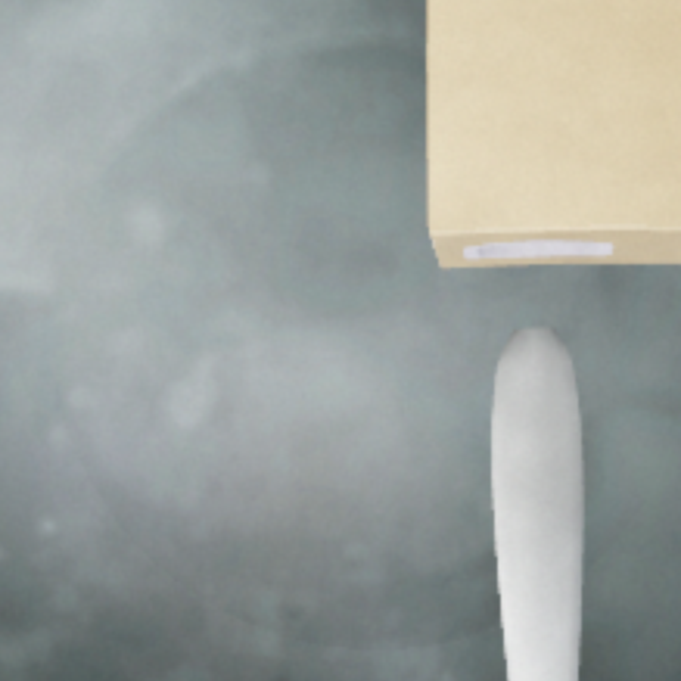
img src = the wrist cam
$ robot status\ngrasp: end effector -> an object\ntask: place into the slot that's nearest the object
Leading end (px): (534, 328)
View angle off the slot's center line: 75°
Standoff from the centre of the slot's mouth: 11.4 mm
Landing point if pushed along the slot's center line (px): (531, 239)
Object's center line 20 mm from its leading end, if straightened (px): (538, 490)
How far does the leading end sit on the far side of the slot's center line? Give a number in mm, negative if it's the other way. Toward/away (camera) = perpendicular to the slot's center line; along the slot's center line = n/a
-4.3
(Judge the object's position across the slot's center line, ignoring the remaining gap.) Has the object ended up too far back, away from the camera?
No
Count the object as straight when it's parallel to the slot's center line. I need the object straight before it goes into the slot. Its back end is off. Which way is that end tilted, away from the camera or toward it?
Away from the camera.
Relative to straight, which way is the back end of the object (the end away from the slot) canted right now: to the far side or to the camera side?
Far side
